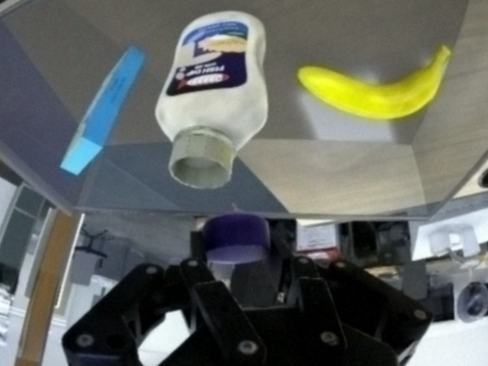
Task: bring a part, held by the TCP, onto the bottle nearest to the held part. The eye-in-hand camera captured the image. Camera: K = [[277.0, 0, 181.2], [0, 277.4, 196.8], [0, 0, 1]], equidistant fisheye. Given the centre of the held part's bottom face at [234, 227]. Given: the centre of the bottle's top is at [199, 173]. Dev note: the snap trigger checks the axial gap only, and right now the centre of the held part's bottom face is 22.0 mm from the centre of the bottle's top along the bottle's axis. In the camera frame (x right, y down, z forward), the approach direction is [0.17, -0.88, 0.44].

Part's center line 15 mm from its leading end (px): [236, 251]
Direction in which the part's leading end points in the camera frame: [0.01, -0.89, 0.46]
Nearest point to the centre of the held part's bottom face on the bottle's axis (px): [194, 208]
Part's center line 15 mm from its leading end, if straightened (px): [232, 251]
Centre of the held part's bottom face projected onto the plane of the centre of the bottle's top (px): [237, 195]
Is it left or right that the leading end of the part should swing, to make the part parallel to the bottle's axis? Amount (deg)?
Right, 9 degrees
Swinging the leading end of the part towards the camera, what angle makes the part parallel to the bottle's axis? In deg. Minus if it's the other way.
1
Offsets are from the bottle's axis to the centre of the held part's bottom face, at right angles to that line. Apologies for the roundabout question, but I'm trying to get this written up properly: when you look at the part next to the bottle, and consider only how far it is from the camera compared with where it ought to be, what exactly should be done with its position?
Move it closer to the camera
